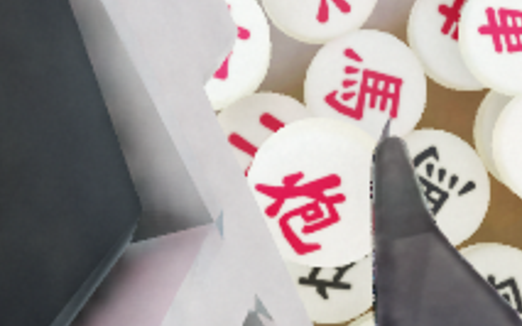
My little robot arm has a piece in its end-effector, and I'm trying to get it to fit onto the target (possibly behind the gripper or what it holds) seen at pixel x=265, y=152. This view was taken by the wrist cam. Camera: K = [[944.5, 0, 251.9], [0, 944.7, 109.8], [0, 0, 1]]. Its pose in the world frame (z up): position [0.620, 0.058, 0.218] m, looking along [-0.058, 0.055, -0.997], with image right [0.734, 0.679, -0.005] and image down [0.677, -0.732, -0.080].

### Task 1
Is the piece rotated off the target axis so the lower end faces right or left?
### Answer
right
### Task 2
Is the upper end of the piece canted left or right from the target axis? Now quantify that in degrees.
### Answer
9° left
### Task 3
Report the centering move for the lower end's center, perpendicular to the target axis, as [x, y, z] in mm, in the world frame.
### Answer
[-11.9, -2.2, 0.0]
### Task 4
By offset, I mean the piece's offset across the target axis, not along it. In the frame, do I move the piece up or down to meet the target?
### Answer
up
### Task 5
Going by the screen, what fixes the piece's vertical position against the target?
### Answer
Bring it higher
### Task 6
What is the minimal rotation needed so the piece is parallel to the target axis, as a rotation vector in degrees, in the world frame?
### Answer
[-25, -10, 0]
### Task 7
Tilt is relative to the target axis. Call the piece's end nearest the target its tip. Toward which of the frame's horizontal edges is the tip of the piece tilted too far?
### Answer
Toward the top edge
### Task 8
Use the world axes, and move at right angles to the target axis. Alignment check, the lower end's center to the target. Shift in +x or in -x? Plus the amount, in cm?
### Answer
1.2 cm -x
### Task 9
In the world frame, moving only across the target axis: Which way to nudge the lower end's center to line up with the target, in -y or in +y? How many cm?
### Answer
0.2 cm -y
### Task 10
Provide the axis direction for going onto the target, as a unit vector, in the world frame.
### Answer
[0.00, 0.00, -1.00]
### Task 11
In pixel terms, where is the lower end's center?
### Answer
(323, 182)
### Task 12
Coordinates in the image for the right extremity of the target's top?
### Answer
(326, 152)
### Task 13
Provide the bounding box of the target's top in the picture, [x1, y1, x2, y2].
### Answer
[206, 93, 325, 212]
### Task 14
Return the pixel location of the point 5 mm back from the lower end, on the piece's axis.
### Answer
(320, 194)
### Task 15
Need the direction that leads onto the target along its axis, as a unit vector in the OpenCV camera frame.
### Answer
[0.01, 0.08, 1.00]
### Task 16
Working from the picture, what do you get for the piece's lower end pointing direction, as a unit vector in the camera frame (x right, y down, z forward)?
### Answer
[0.17, -0.35, 0.92]
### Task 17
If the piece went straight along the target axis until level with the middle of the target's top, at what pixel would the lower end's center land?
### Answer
(313, 182)
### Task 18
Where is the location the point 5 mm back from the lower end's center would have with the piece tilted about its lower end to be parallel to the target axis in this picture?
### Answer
(325, 182)
